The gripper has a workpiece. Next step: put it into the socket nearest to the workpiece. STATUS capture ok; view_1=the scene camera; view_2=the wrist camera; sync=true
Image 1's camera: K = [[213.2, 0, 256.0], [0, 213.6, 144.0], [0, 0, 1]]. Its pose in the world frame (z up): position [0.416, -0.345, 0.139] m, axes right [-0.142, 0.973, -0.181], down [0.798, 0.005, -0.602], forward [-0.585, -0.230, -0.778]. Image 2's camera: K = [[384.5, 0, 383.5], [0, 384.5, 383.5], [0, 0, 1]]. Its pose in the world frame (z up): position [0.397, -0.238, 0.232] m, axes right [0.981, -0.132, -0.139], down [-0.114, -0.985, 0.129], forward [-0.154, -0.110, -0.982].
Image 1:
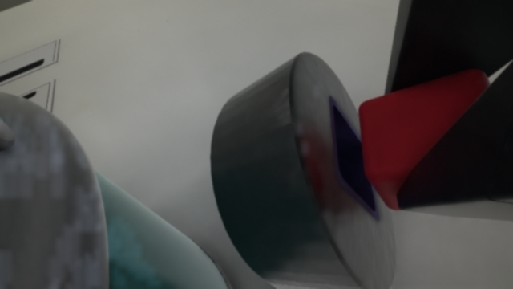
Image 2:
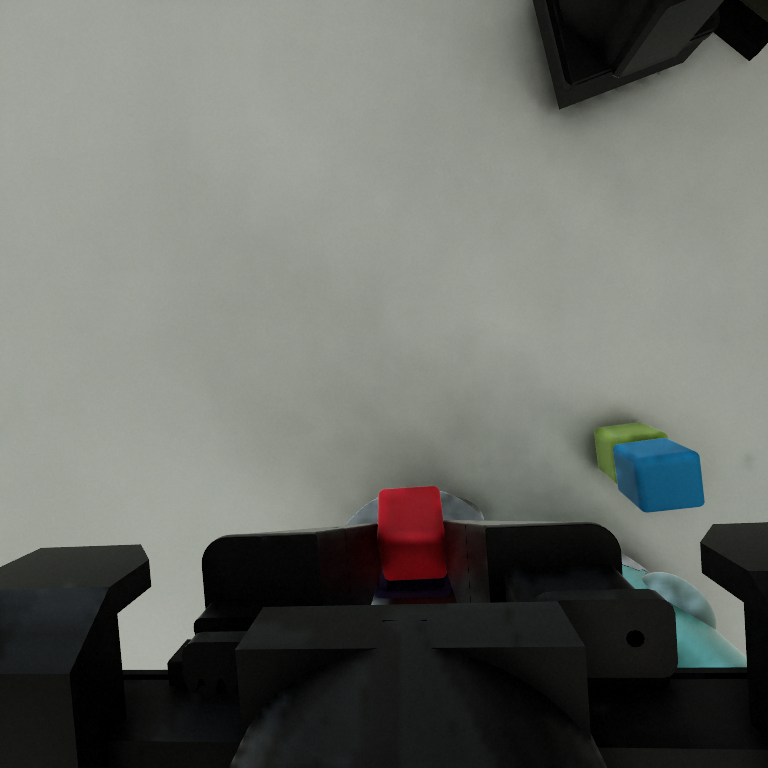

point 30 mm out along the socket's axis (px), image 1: [484, 124]
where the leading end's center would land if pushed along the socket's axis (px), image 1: [354, 162]
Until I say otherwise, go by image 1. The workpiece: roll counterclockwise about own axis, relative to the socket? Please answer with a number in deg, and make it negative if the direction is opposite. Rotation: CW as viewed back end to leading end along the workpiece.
3
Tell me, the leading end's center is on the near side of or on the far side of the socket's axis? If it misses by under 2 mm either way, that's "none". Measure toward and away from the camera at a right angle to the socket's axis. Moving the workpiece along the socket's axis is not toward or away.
none
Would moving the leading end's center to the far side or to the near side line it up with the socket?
far side
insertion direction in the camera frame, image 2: [0.18, 0.79, 0.59]
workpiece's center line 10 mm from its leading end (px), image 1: [412, 151]
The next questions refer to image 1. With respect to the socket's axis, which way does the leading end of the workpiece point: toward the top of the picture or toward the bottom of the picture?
up
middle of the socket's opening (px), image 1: [354, 157]
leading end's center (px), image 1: [371, 157]
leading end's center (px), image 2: [414, 551]
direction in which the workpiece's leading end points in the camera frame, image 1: [-0.78, 0.21, 0.59]
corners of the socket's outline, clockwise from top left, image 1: [332, 101], [364, 146], [376, 214], [339, 175]
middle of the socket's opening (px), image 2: [411, 557]
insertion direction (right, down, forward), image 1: [-0.75, 0.30, 0.59]
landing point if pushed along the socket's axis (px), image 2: [415, 558]
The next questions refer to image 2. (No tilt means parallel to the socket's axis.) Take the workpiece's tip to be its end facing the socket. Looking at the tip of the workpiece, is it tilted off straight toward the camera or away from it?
Toward
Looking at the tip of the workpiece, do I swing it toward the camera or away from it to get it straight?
Away
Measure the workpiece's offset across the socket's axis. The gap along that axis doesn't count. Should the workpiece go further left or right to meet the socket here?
left
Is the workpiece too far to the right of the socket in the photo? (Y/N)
Y
